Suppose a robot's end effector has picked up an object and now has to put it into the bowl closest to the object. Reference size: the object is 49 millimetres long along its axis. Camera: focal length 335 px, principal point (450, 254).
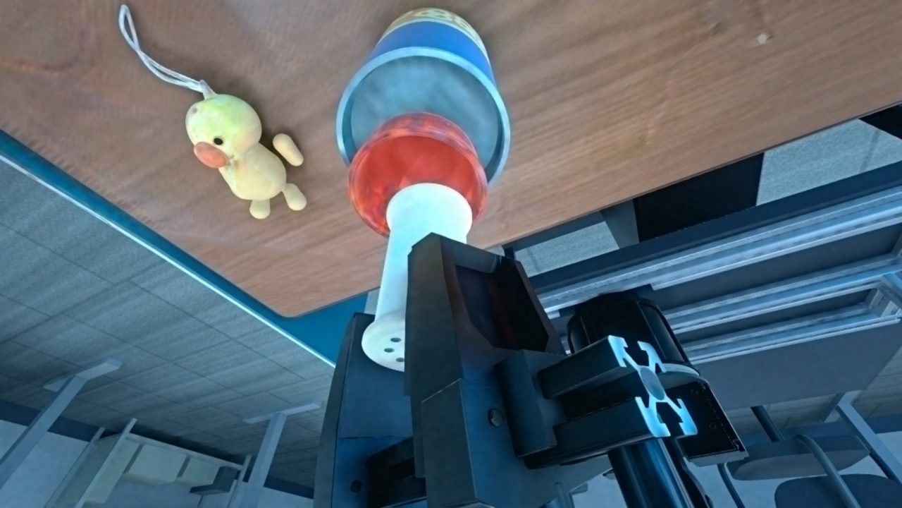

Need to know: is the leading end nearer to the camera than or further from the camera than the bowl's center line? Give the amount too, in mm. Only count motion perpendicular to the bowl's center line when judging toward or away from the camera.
6.0 mm further
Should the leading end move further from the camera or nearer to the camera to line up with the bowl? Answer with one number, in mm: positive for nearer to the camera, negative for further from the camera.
+6.0
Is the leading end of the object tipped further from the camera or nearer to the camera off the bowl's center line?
nearer
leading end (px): (429, 217)
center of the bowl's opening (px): (418, 196)
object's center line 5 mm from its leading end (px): (428, 227)
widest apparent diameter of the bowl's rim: 128 px
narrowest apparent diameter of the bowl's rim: 105 px
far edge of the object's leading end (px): (426, 246)
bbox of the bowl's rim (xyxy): [354, 136, 480, 242]
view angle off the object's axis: 42.3 degrees
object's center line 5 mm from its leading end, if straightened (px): (428, 226)
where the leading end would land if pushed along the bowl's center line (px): (429, 212)
